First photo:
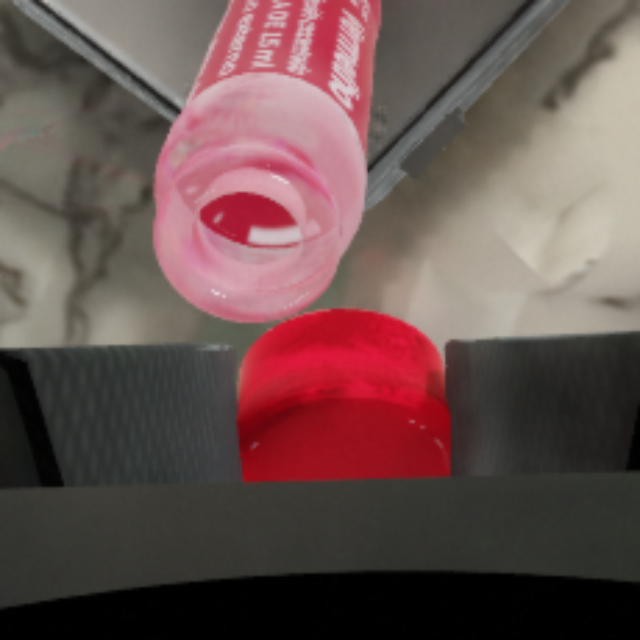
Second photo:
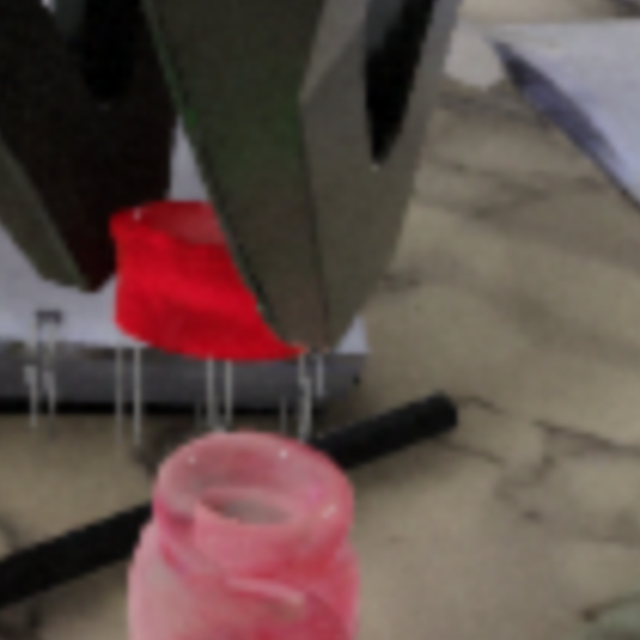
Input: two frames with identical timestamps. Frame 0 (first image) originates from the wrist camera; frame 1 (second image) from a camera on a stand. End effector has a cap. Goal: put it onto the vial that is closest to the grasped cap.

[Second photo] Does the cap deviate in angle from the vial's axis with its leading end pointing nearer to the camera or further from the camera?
Nearer
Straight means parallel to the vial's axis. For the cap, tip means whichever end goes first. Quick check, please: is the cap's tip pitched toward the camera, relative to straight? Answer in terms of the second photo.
Yes
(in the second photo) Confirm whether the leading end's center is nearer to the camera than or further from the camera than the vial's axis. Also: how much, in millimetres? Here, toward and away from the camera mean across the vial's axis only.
Further, 10 mm
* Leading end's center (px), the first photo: (341, 375)
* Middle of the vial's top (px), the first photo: (244, 246)
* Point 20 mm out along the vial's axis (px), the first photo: (207, 392)
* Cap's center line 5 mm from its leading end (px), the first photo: (344, 428)
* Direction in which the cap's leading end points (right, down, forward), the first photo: [0.01, -0.61, 0.79]
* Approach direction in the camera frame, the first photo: [0.11, -0.37, 0.92]
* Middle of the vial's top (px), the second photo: (255, 483)
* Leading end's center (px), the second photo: (211, 333)
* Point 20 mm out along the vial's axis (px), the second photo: (280, 258)
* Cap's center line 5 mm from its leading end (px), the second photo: (219, 272)
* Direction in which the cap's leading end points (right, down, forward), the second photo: [-0.18, 0.96, 0.20]
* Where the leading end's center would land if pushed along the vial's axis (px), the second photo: (205, 408)
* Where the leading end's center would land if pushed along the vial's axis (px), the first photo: (346, 325)
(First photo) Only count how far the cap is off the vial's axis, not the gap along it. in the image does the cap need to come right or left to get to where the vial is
left
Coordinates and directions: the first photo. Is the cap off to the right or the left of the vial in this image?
The right
